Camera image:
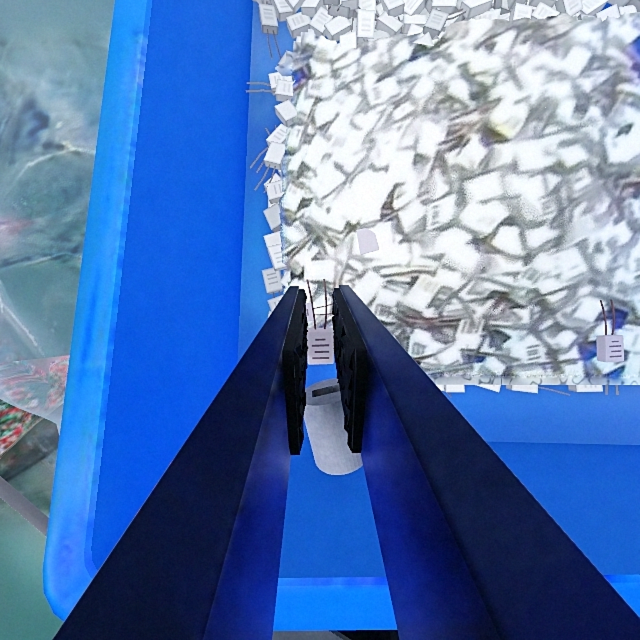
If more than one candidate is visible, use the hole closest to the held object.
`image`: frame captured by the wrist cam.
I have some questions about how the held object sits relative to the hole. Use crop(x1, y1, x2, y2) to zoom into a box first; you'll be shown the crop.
crop(220, 240, 390, 410)
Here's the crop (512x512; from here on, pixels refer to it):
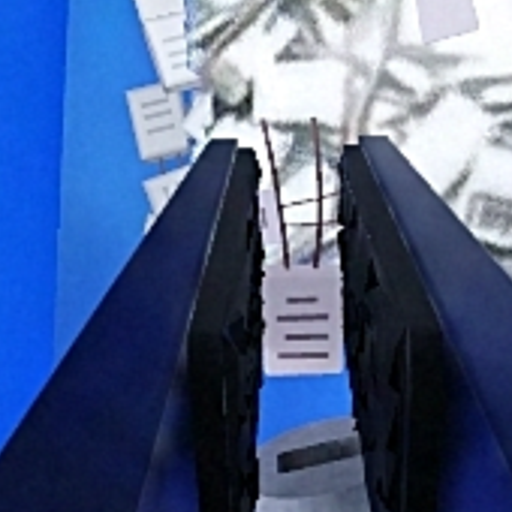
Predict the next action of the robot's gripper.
Tilt the held object's tail end 11 degrees left and 14 degrees to the far side, pivoting on its leading end. Shift the held object 1.7 mm to the near side. Then guide it straight in.
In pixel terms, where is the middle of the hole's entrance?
(322, 453)
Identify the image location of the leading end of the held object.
(303, 367)
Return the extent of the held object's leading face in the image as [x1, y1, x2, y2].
[264, 357, 343, 377]
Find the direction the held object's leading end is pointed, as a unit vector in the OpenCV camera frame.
[0.02, 0.94, 0.35]
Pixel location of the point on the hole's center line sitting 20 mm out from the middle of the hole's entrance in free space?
(288, 313)
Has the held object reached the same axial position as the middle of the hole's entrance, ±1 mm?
No
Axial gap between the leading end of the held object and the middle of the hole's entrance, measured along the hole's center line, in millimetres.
11.9 mm
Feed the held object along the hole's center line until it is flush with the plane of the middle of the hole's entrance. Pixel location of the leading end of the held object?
(322, 447)
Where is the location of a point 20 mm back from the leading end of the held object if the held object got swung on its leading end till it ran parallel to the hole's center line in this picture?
(269, 226)
